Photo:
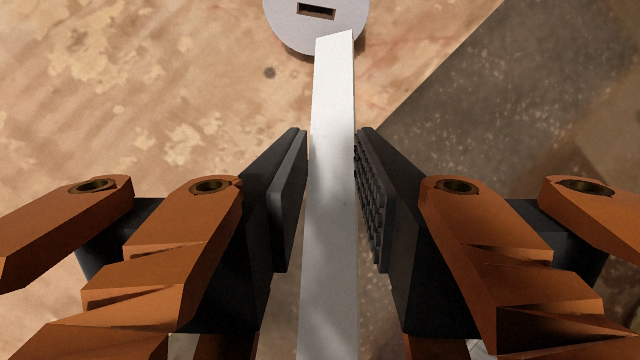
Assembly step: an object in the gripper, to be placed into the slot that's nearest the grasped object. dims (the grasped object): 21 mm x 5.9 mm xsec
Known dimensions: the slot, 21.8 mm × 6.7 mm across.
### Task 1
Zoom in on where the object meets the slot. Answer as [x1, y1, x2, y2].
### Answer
[250, 0, 420, 170]
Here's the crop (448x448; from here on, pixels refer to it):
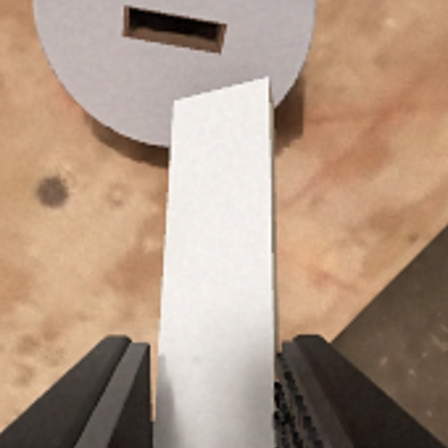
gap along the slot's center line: 26.8 mm
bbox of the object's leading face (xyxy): [173, 77, 273, 123]
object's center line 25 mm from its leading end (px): (221, 186)
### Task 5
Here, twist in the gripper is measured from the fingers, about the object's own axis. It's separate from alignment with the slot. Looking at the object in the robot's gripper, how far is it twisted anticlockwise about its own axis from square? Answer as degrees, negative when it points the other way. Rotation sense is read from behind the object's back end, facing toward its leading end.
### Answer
15
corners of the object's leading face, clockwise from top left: (173, 101), (268, 77), (273, 101), (181, 123)
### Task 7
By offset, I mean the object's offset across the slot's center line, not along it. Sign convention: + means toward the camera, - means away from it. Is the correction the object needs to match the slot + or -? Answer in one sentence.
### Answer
The correction is -.
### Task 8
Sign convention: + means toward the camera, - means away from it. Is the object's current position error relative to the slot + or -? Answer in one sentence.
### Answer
The error is +.
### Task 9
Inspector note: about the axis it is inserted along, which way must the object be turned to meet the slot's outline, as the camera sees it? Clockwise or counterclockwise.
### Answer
clockwise
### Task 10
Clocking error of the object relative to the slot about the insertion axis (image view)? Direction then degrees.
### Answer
CCW 26 deg
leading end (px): (223, 101)
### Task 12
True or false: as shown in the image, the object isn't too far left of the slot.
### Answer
True
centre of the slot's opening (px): (174, 30)
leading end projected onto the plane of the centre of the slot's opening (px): (226, 23)
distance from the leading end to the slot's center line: 12.5 mm
